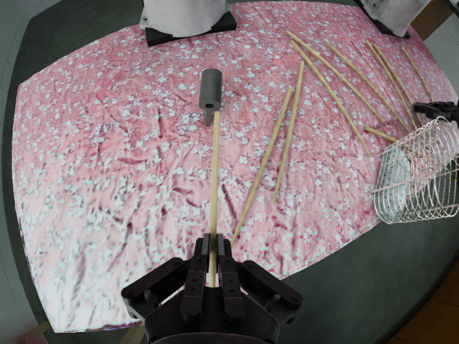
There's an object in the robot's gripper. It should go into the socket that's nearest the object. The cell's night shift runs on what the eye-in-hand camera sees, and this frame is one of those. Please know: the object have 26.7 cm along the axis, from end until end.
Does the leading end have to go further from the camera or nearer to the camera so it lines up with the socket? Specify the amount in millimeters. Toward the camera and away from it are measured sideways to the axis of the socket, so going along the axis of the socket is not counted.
Unclear from this view: probably between 0 mm and 11 mm further. A closer look or another angle would help.
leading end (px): (217, 111)
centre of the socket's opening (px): (209, 105)
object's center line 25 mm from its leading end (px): (216, 131)
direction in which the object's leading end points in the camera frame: [0.02, -0.98, 0.21]
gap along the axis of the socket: 8 mm
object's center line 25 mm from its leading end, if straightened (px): (216, 130)
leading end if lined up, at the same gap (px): (209, 112)
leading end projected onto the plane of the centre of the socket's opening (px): (217, 105)
